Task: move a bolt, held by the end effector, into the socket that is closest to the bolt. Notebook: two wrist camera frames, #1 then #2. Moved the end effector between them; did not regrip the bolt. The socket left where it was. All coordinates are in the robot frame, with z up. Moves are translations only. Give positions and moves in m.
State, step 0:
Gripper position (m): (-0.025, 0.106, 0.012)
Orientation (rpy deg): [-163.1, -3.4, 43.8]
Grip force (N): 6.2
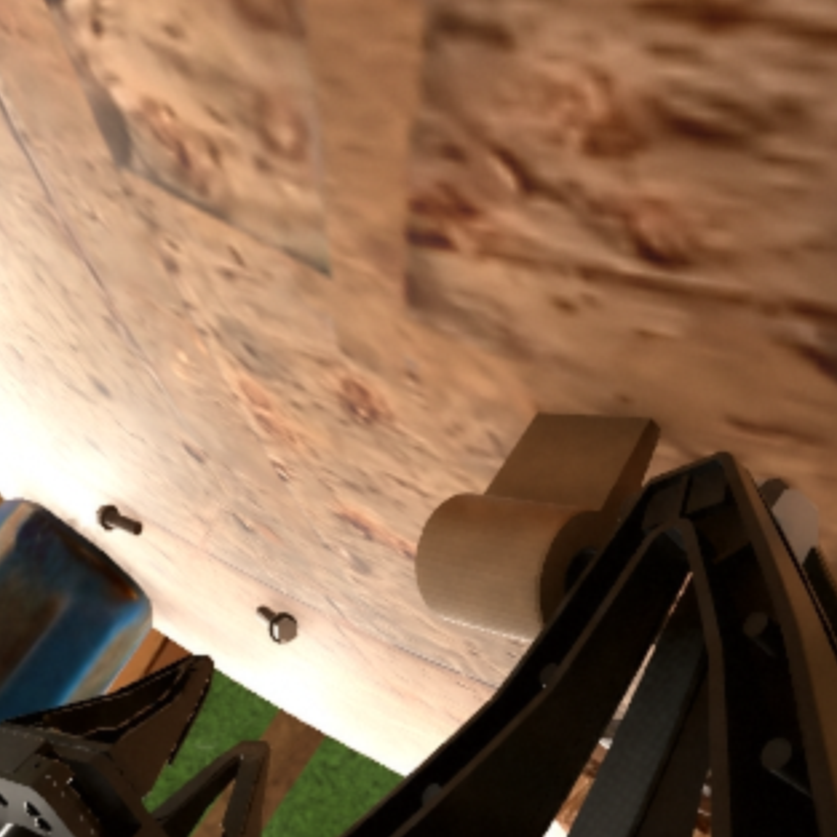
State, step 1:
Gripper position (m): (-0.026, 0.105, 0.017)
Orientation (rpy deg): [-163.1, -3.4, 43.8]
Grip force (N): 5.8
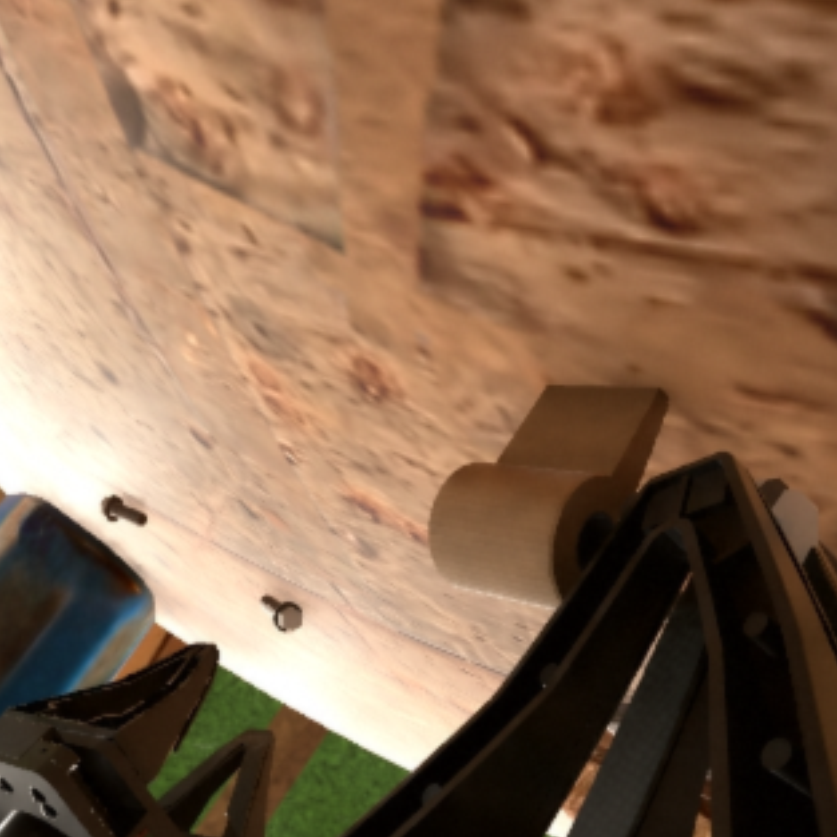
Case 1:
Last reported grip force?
5.8 N
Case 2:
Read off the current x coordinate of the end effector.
-0.026
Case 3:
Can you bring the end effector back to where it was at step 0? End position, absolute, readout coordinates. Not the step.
(-0.025, 0.106, 0.012)
